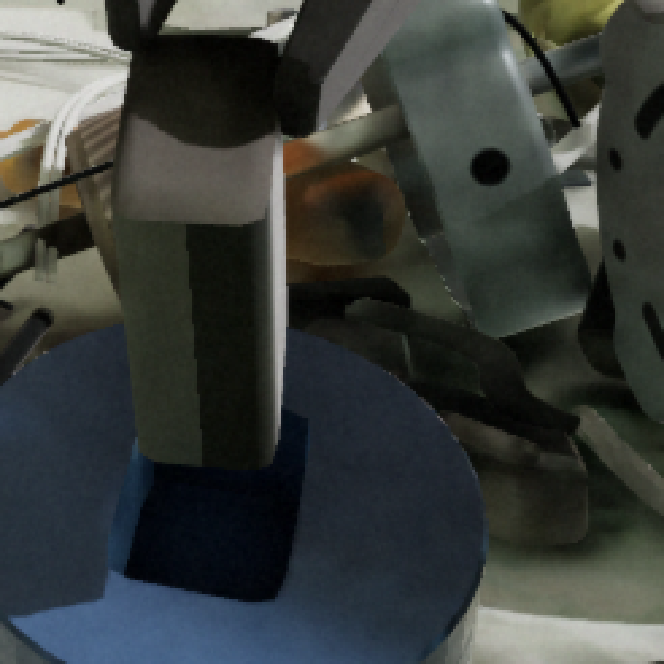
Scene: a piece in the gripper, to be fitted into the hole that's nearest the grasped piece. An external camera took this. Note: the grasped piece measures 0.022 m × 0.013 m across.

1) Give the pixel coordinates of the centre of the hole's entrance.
(211, 490)

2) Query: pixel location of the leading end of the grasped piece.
(214, 378)

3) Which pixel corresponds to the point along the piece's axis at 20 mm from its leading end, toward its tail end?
(205, 243)

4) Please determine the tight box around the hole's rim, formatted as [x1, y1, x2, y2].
[98, 386, 315, 609]

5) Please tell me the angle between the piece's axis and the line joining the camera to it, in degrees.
37

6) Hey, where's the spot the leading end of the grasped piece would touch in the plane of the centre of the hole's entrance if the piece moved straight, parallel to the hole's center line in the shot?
(210, 493)

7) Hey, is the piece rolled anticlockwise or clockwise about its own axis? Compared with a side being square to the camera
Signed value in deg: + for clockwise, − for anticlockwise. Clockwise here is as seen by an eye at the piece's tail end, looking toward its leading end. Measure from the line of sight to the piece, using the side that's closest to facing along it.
8

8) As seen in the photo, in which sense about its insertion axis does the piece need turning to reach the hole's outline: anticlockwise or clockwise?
clockwise

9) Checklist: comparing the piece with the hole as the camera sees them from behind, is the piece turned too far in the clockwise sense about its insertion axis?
No

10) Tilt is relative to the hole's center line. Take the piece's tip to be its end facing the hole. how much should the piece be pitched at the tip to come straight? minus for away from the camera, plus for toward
+9°

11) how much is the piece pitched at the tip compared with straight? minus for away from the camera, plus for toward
-9°

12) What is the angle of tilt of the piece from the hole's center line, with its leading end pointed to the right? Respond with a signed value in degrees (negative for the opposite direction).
3

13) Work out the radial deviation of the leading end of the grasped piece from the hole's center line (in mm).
0.3
